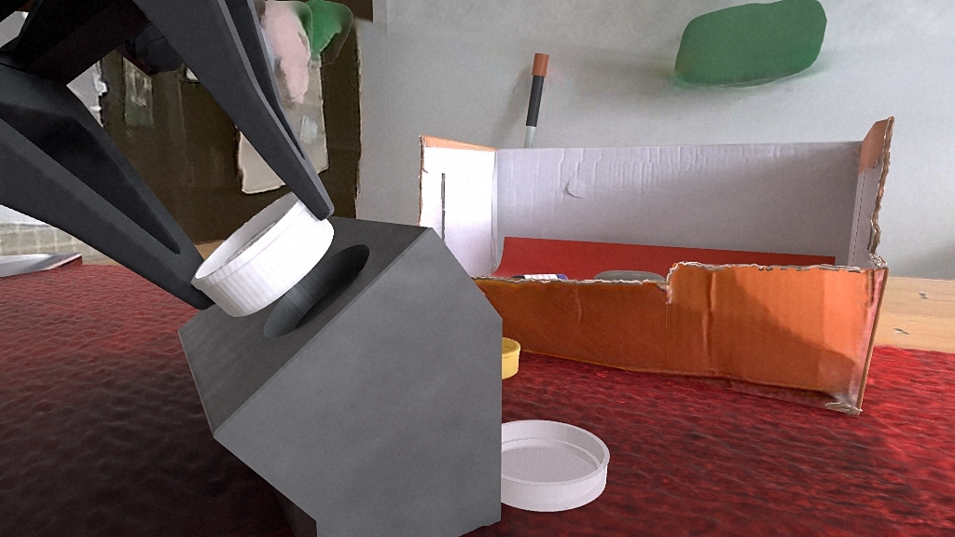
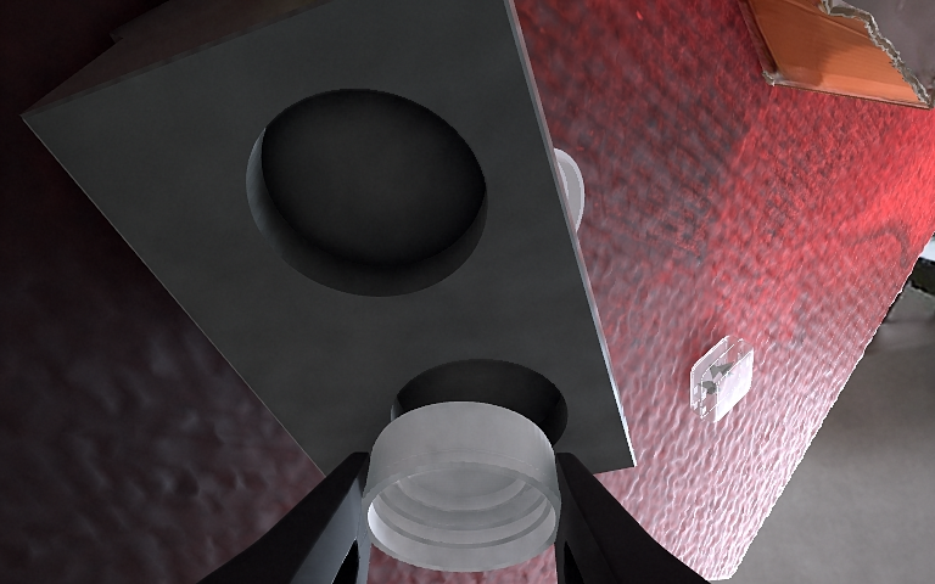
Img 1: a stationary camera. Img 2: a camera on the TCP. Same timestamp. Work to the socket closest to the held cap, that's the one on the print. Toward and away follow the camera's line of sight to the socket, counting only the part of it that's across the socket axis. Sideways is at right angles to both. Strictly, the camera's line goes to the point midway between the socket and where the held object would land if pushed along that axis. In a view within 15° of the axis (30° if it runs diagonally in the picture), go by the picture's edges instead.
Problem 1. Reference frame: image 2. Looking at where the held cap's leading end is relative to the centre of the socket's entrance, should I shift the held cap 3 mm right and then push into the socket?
Yes. It's already straight, so go ahead.
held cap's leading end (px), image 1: (285, 273)
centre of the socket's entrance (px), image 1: (316, 288)
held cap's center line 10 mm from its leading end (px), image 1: (258, 244)
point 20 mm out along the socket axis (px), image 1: (263, 231)
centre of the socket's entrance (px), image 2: (479, 420)
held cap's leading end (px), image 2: (463, 455)
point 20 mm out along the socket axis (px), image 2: (480, 513)
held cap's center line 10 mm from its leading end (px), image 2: (462, 503)
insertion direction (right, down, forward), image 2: [0.00, -0.64, 0.77]
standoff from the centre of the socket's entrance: 8 mm
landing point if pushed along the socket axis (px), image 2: (463, 419)
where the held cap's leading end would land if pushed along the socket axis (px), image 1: (307, 295)
